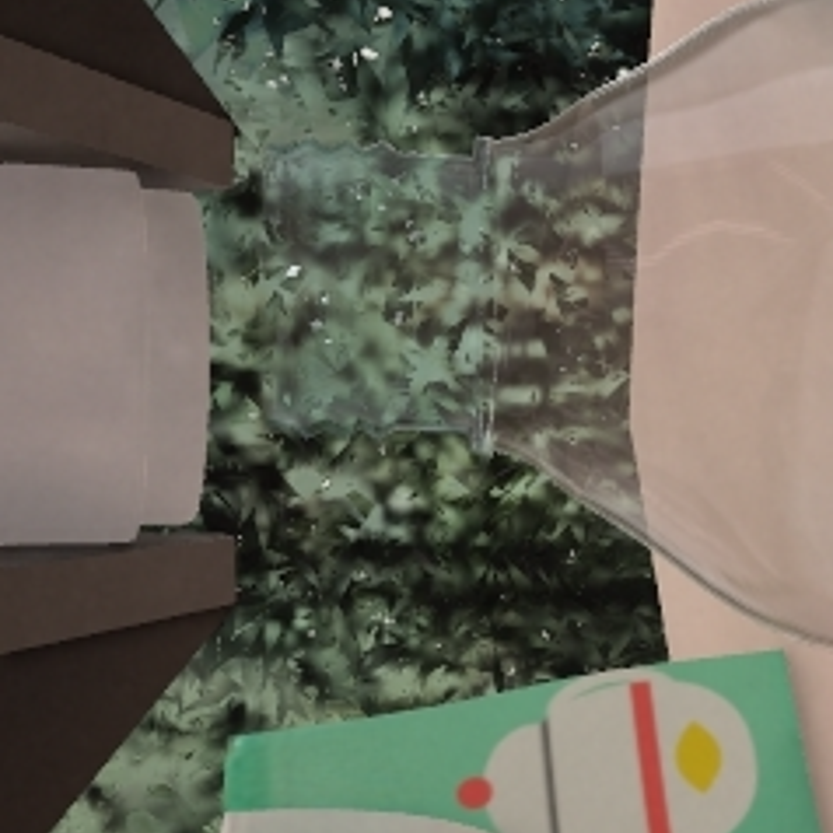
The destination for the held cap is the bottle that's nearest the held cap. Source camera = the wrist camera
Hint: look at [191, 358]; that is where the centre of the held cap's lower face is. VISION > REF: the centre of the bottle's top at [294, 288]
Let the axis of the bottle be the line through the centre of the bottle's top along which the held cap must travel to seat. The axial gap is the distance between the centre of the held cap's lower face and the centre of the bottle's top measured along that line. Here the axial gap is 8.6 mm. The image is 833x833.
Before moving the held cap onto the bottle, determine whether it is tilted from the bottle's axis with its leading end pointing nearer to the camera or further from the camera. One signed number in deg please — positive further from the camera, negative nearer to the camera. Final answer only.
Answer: 11

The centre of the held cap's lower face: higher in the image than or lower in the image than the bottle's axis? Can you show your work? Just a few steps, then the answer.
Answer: Leading end at [191, 358], bottle at [294, 288]
Gap along the axis ≈ 8.6 mm
Pushed straight on, it lands at [294, 361]
Its miss has a component of 72.6 px toward the bottom of the picture
Scale that way ≈ 11.19 px/mm
Offset = 72.6 / 11.19 = 6.5 mm
So: lower
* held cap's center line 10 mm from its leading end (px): [64, 355]
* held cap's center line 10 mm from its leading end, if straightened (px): [66, 355]
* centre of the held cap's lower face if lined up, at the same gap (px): [191, 285]
